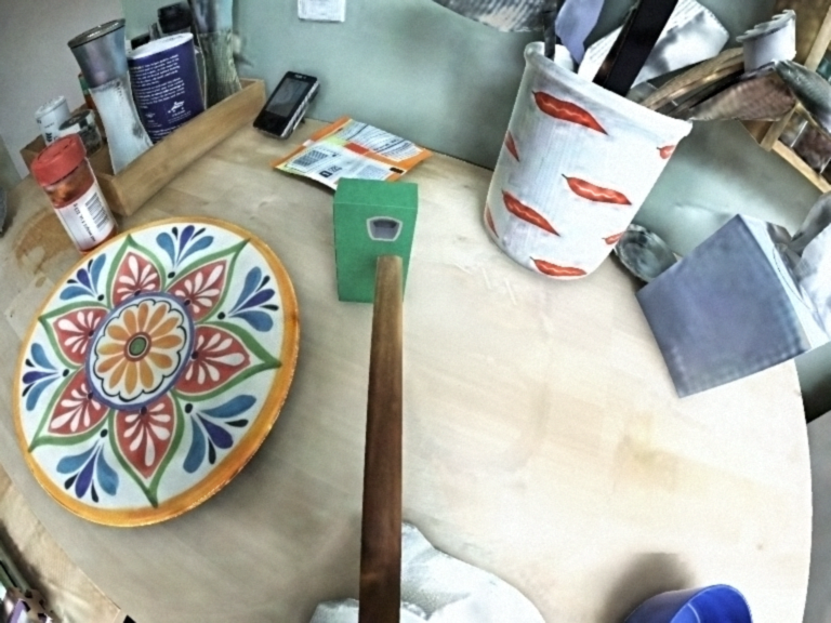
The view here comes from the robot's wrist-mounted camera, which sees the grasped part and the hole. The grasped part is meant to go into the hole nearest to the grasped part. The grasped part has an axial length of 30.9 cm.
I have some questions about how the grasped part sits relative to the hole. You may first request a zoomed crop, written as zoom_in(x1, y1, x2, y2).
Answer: zoom_in(310, 180, 460, 330)
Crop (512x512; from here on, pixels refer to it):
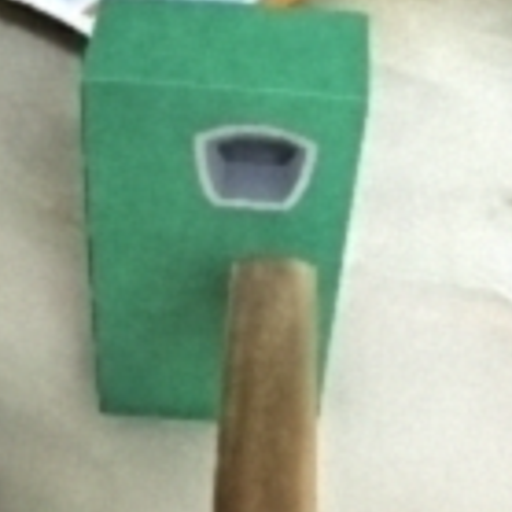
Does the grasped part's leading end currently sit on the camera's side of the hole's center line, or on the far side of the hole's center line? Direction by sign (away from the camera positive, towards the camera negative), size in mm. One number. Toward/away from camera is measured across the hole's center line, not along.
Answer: 7
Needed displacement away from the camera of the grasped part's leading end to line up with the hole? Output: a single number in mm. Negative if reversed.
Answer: -7
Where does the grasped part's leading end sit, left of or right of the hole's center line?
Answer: right
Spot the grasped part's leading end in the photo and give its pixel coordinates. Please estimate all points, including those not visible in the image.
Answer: [273, 278]
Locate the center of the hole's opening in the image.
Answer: [253, 167]
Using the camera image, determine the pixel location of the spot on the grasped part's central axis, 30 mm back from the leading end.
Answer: [266, 419]
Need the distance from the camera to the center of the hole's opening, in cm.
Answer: 22.7 cm
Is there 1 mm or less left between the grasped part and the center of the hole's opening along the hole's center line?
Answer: no
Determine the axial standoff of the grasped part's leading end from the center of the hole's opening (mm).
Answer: 20 mm
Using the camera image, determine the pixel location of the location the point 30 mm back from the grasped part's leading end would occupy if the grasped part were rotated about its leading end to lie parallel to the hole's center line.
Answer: [264, 418]
